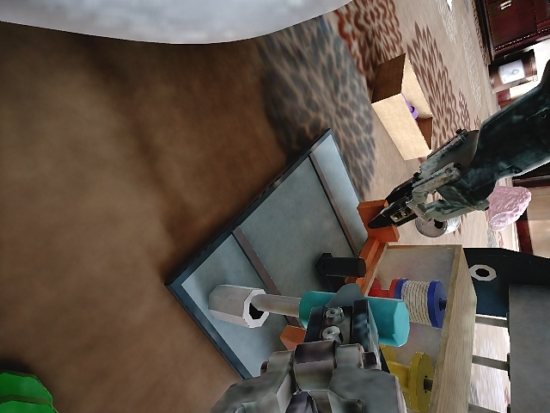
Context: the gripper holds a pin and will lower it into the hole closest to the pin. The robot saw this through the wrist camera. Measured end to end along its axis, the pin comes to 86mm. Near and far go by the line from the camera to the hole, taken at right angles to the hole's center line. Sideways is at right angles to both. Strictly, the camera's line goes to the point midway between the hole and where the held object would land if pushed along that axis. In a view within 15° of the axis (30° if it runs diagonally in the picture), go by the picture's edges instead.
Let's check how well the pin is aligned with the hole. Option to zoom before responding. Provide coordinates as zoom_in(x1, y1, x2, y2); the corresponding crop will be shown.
zoom_in(210, 250, 310, 350)
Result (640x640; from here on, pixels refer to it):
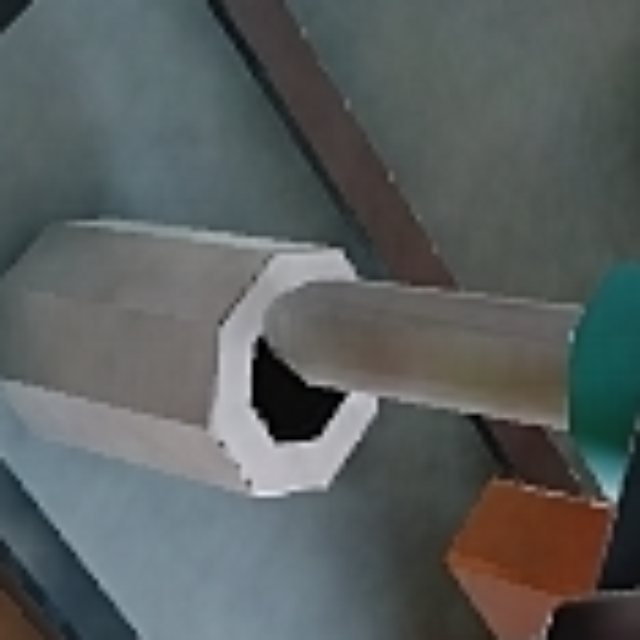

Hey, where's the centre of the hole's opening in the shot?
(302, 369)

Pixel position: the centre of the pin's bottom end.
(281, 323)

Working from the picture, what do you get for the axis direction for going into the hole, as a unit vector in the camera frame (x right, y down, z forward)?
[-0.73, 0.10, 0.68]

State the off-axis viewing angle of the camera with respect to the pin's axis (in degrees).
43.5°

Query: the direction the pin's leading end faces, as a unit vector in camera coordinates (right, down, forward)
[-0.73, 0.12, 0.67]

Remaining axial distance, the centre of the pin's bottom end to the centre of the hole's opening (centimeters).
0.3 cm

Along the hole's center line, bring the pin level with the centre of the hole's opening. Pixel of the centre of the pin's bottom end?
(262, 320)

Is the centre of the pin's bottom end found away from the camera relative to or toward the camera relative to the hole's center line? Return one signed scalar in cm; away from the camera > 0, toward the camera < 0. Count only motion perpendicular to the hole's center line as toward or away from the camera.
-0.6

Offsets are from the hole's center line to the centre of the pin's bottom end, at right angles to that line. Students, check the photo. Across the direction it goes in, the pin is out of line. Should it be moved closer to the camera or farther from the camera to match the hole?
Farther

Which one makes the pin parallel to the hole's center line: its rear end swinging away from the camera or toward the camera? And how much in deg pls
0.0°

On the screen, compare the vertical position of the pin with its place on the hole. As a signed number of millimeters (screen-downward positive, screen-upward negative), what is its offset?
-4 mm

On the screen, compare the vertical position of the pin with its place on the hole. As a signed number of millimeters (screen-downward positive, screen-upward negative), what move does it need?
+4 mm

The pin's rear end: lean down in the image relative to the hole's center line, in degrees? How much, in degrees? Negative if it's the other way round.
-1.1

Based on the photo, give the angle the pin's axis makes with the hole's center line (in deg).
1.1°
